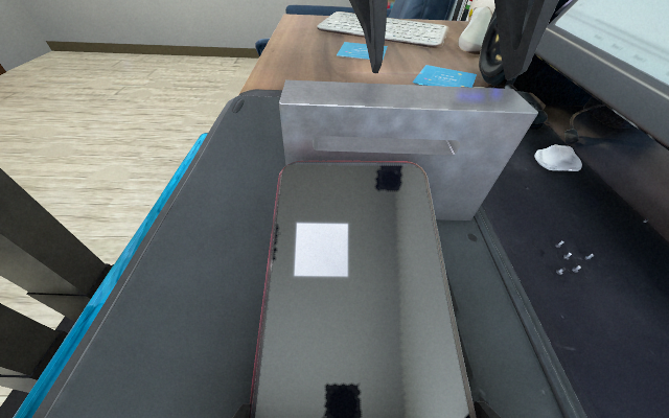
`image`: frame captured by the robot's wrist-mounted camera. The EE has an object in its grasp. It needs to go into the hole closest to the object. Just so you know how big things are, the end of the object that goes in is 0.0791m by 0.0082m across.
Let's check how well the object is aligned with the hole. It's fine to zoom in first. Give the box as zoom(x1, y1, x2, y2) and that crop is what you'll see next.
zoom(110, 8, 520, 418)
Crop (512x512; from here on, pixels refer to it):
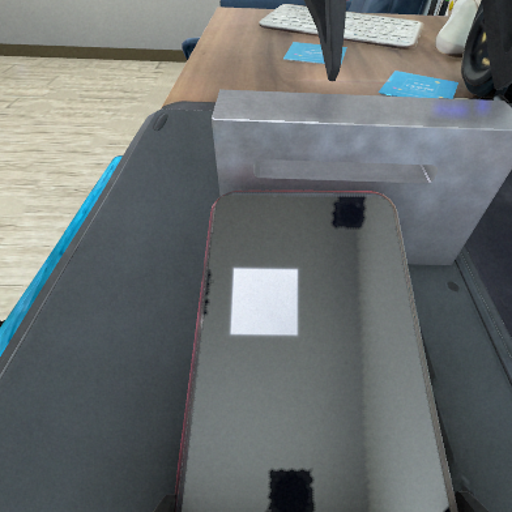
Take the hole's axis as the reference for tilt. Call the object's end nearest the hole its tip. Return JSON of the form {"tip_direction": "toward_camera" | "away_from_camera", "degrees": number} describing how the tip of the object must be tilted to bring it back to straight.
{"tip_direction": "away_from_camera", "degrees": 15}
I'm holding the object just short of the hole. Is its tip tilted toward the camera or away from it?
Toward the camera.
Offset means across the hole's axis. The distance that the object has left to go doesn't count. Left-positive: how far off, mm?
20 mm
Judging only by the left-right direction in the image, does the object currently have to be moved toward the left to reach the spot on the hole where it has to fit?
No
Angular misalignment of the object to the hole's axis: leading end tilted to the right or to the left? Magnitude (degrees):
2 degrees right
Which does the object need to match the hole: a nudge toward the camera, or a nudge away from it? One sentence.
It needs a nudge toward the camera.
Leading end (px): (303, 193)
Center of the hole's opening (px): (345, 171)
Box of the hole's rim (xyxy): [253, 159, 440, 183]
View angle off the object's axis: 52 degrees
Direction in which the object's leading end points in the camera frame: [-0.02, -0.88, 0.47]
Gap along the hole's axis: 6 mm
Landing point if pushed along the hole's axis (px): (302, 185)
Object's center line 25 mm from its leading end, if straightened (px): (306, 232)
